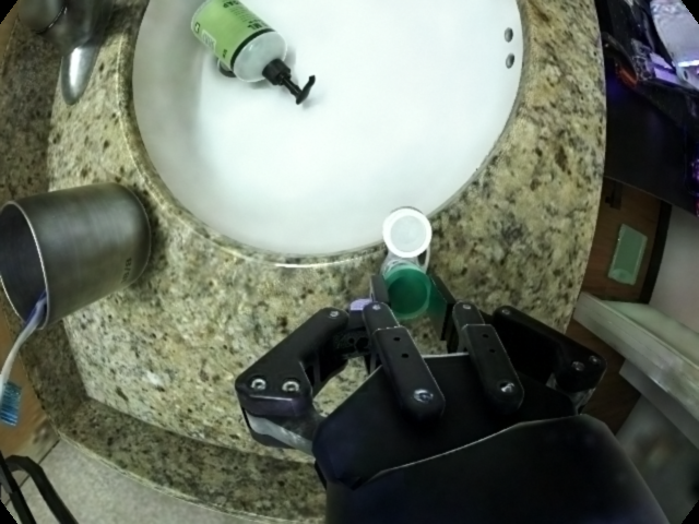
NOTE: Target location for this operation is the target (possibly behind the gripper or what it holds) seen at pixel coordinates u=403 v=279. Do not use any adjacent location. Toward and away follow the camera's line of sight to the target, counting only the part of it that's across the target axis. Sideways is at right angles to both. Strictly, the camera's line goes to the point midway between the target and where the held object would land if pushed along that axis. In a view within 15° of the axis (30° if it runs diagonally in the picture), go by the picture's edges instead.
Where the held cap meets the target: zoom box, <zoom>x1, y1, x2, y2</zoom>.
<zoom>350, 230, 460, 340</zoom>
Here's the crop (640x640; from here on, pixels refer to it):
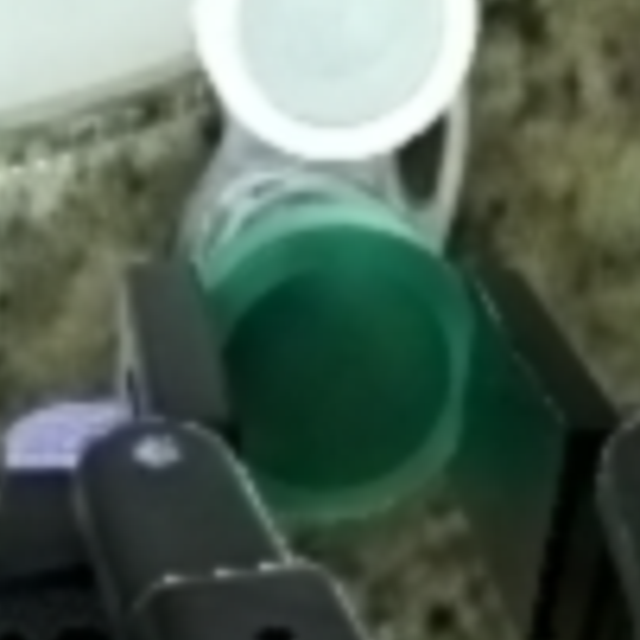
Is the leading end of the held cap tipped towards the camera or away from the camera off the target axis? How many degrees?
0°
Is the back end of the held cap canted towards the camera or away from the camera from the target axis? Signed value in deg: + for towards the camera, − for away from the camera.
0
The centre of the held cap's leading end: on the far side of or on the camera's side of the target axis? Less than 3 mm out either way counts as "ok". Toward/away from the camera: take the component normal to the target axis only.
ok
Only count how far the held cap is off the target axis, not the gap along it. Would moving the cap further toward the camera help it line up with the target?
No
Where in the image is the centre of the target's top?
[311, 286]
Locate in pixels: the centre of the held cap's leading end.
[319, 347]
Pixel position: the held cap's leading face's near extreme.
[253, 220]
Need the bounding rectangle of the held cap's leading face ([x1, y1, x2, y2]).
[170, 202, 464, 484]
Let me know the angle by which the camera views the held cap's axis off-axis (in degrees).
23
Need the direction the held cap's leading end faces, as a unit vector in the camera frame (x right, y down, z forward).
[0.01, -0.26, 0.96]
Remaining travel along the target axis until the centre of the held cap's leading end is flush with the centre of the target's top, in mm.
20.2 mm
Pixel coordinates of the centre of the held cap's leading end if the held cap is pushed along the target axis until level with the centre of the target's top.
[288, 284]
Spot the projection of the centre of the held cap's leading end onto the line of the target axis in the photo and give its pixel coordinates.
[345, 350]
